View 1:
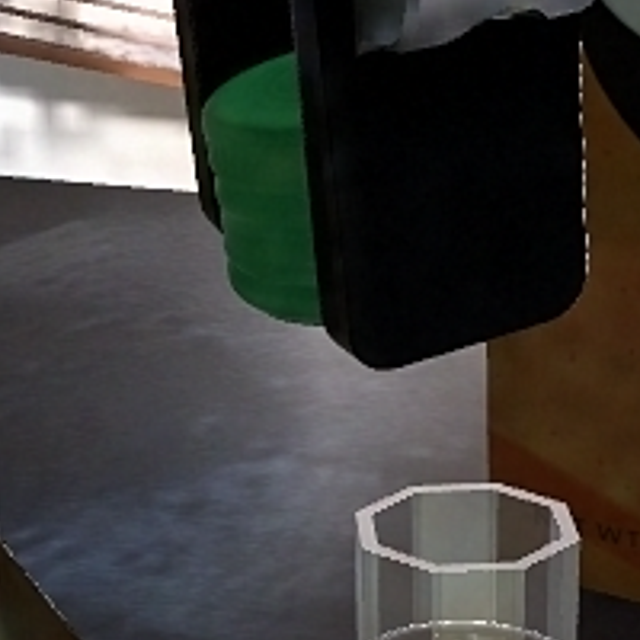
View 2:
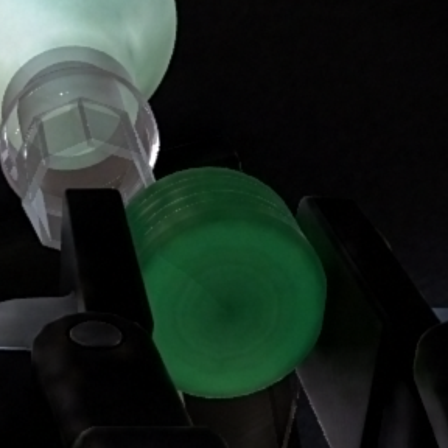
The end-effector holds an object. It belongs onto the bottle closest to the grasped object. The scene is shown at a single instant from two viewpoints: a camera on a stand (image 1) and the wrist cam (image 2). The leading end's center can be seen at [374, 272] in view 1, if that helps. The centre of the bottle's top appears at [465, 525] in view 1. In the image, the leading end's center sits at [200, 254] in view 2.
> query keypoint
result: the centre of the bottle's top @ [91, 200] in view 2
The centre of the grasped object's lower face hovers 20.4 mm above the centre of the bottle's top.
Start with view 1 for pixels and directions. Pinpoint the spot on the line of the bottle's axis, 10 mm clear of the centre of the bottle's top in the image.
[466, 419]

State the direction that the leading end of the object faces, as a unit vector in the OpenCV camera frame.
[0.19, 0.86, 0.48]

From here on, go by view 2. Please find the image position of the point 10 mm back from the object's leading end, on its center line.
[214, 284]

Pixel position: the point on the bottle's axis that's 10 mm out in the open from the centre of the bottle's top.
[99, 235]

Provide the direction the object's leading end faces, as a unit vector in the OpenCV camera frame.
[0.00, -0.35, 0.93]

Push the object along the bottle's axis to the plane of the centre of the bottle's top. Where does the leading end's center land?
[173, 180]

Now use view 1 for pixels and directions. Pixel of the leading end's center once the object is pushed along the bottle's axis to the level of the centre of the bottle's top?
[376, 484]

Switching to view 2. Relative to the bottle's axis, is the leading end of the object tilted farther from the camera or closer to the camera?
Farther

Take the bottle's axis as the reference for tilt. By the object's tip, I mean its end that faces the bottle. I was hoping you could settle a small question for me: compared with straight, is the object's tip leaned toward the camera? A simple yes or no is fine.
No

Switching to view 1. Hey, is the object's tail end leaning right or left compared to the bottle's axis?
Left

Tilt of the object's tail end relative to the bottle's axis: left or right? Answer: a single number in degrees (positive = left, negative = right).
+8
